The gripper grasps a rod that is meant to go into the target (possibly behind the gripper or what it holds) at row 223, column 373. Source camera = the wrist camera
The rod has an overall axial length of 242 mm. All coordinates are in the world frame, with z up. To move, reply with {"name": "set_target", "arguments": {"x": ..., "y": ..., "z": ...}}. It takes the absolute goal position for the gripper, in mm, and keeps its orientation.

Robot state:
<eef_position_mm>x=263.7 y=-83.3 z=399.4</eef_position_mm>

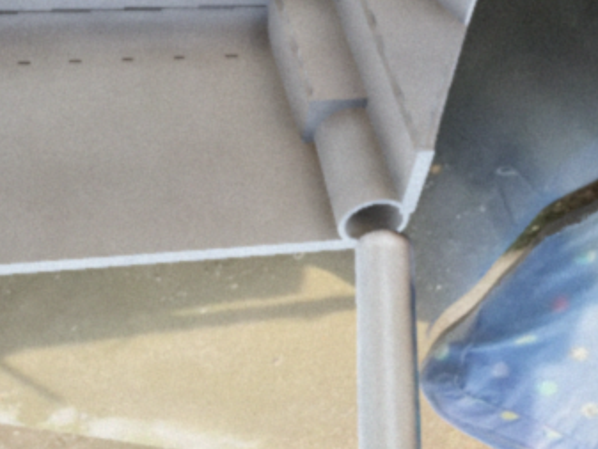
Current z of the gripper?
399.4
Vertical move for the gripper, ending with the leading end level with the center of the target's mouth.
{"name": "set_target", "arguments": {"x": 263.7, "y": -83.3, "z": 390.8}}
